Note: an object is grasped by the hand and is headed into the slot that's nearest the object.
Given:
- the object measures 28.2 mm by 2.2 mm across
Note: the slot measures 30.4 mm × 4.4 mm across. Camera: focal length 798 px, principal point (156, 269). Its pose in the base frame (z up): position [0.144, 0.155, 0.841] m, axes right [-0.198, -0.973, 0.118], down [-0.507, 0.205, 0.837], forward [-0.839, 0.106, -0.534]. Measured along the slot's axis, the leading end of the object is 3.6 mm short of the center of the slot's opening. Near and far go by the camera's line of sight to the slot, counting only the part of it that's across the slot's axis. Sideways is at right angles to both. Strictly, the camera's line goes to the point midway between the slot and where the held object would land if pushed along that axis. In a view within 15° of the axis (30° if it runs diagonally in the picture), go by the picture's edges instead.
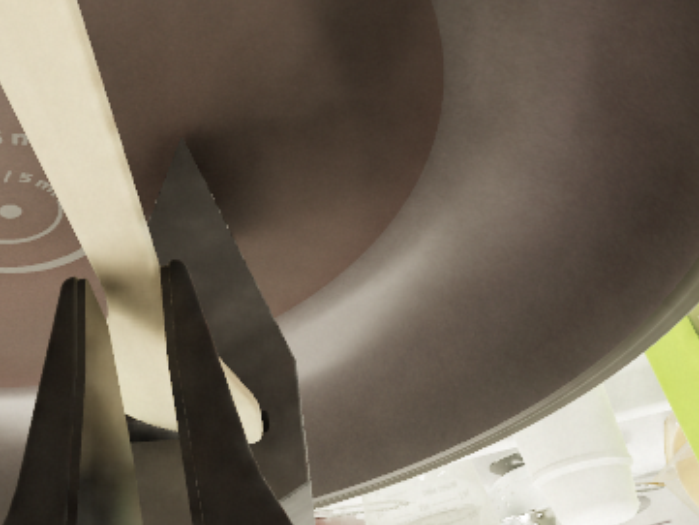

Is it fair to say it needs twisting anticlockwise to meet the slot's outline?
Yes
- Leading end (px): (192, 429)
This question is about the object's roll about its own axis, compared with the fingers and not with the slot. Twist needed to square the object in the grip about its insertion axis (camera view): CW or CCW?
CCW
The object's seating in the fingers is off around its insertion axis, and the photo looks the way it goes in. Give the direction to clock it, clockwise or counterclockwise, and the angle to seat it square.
counterclockwise, 21.8°
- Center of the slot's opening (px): (191, 427)
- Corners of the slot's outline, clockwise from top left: (116, 422), (268, 410), (270, 431), (115, 443)
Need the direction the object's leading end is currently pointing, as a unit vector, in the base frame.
[-1.00, 0.03, -0.03]
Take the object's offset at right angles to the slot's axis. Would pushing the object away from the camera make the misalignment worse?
No
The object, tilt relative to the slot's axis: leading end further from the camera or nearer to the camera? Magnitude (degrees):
2.4 degrees further
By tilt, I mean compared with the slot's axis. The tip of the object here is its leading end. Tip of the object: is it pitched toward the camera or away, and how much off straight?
Away, 2.4°
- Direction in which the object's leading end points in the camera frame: [0.16, 0.48, 0.86]
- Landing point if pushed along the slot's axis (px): (195, 436)
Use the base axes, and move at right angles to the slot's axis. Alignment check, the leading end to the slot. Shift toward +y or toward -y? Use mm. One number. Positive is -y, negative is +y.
0
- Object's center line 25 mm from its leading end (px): (172, 382)
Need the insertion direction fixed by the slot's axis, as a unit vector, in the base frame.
[-1.00, 0.00, 0.00]
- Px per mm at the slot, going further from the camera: 4.8
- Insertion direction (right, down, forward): [0.20, 0.51, 0.84]
